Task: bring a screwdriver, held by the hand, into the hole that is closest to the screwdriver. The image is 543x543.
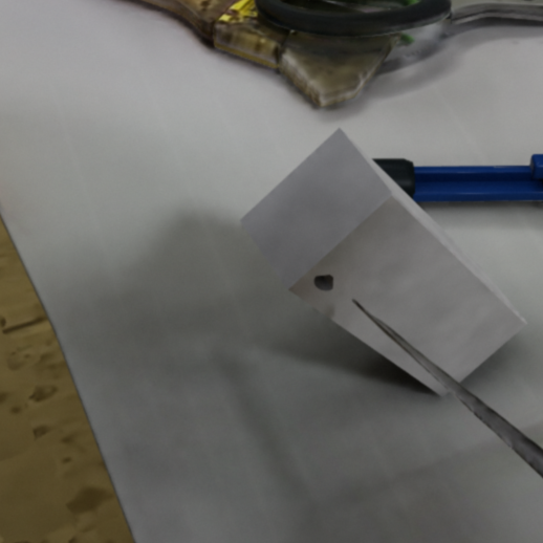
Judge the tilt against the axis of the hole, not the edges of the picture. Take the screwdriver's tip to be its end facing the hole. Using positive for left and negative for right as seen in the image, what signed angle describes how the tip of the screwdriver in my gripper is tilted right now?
8°
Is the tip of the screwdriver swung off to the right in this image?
No.
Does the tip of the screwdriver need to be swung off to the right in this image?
Yes.
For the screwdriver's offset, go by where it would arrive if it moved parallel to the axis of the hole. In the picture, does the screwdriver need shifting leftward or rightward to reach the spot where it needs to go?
It needs shifting leftward.
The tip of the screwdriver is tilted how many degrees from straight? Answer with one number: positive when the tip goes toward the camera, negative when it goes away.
-15°
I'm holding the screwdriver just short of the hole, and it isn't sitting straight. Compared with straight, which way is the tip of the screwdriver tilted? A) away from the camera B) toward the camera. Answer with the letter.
A
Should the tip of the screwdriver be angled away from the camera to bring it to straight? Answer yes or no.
no
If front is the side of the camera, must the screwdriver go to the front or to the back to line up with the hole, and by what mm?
To the front, 1.4 mm.
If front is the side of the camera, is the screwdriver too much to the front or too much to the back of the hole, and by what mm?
Too much to the back, 1.4 mm.
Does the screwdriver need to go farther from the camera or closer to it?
Closer to the camera, by 1.4 mm.
